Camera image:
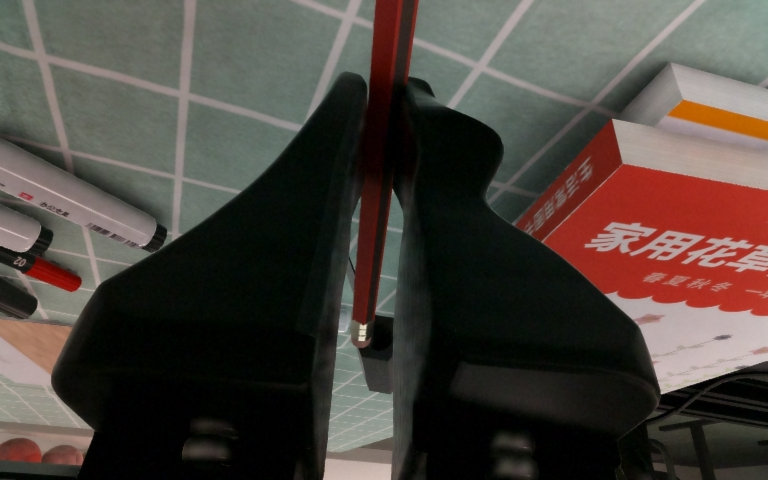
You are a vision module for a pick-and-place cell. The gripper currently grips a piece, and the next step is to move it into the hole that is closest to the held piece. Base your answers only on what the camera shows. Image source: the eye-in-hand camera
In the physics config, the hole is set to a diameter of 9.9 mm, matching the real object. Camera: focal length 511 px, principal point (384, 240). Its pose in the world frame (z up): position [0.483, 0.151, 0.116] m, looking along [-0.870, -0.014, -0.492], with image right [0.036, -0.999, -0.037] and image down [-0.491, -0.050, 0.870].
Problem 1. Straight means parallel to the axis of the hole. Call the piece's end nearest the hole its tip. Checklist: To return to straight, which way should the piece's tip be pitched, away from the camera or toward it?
The tip should be pitched 8° away from the camera.
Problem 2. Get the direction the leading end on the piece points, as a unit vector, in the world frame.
[-0.98, 0.04, 0.17]
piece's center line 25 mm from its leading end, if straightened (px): (354, 313)
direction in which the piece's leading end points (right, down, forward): [-0.09, 0.63, 0.77]
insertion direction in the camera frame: [0.03, 0.49, 0.87]
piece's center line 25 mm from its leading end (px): (364, 301)
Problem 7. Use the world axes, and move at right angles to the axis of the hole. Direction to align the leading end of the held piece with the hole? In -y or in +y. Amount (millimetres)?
6.0 mm -y
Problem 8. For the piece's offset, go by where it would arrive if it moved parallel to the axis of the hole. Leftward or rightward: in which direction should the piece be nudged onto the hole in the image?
Rightward
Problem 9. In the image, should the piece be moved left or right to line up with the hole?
Right
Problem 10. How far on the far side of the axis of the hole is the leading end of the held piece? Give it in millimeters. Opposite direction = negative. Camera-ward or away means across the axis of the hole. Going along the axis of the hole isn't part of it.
-1.9
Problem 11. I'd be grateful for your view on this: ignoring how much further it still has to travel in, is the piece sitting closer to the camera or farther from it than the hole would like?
closer
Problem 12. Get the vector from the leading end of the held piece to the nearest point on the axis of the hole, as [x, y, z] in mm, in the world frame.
[0.4, -6.0, -3.2]
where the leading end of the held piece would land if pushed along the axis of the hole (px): (361, 345)
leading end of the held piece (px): (360, 340)
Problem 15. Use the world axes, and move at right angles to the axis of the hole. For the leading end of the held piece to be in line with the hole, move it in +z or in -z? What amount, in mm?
3.2 mm -z
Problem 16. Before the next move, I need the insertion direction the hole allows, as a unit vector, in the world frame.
[-1.00, -0.07, 0.00]
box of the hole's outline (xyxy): [365, 323, 392, 350]
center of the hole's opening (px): (378, 337)
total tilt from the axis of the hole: 11 deg
